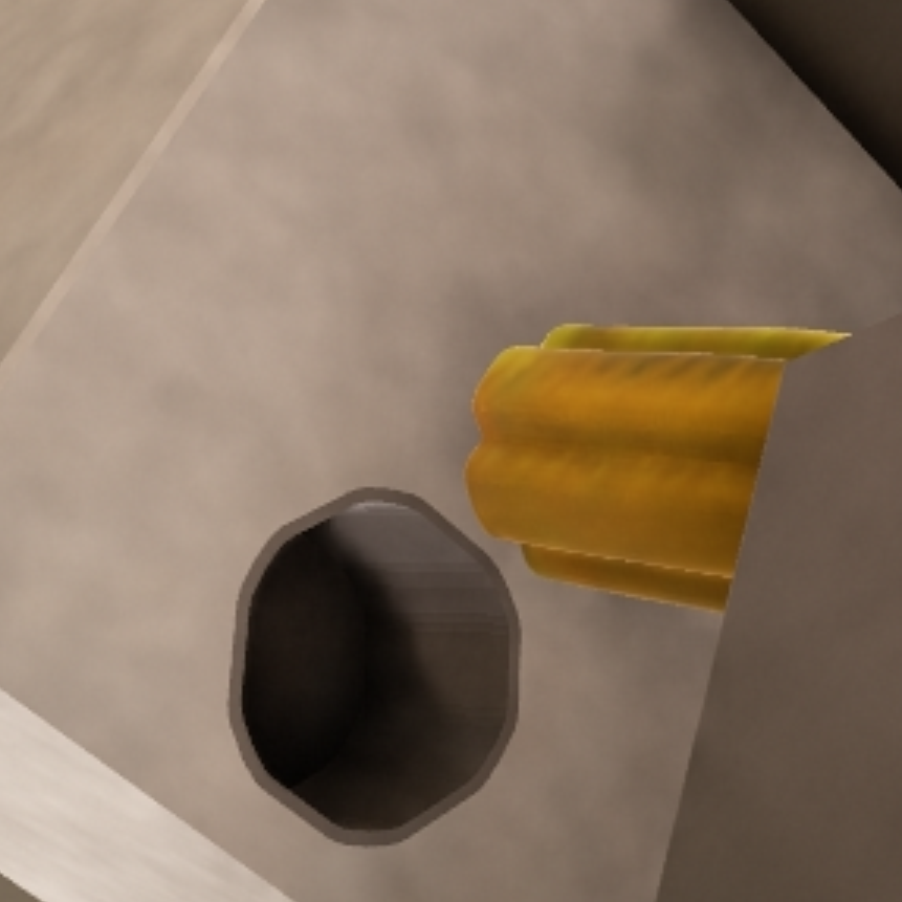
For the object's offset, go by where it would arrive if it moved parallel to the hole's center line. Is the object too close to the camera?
Yes.
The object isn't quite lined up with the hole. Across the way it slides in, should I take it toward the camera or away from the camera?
away
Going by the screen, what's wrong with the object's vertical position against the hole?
It's high
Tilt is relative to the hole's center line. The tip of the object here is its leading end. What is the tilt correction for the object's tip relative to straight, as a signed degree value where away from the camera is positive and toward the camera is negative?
-5°
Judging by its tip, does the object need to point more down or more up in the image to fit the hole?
down
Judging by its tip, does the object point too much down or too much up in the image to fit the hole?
up
